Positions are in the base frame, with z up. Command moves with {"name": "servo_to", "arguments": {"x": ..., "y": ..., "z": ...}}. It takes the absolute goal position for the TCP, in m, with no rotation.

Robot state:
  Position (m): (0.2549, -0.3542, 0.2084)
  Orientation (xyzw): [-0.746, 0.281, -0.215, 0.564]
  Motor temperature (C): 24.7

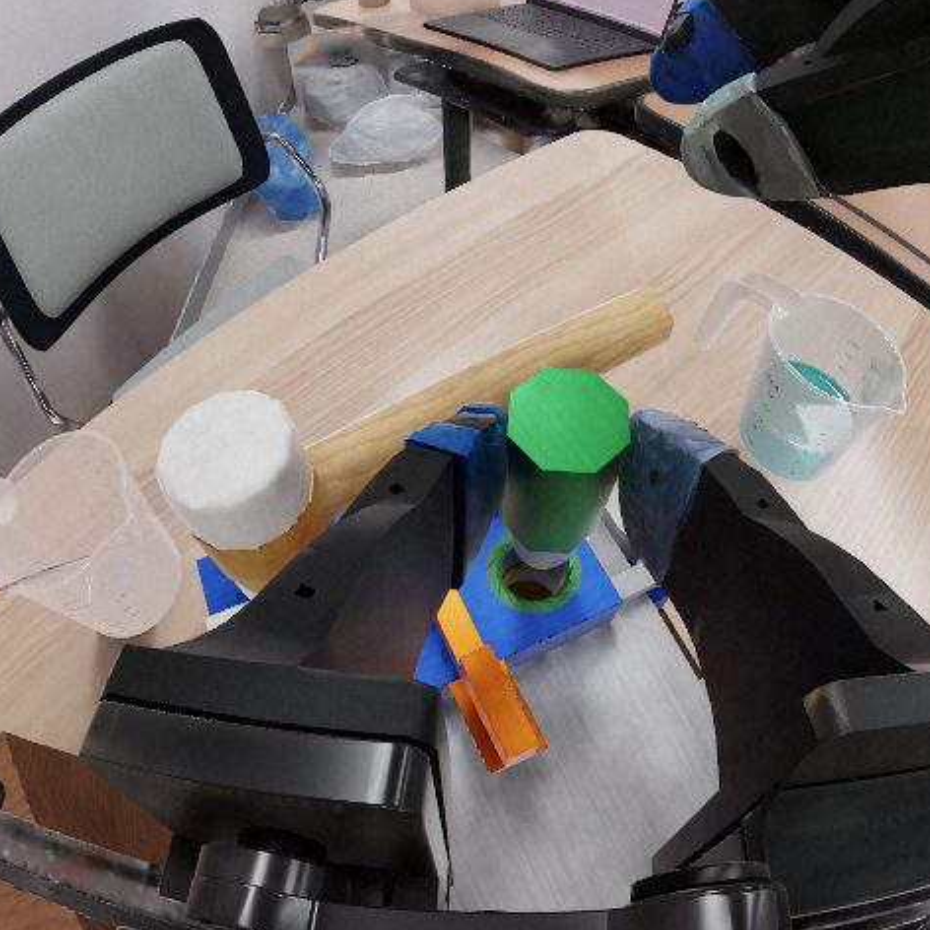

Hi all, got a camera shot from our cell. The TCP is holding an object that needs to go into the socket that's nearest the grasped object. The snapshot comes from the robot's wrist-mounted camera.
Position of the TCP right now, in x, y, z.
(0.2549, -0.3542, 0.2084)
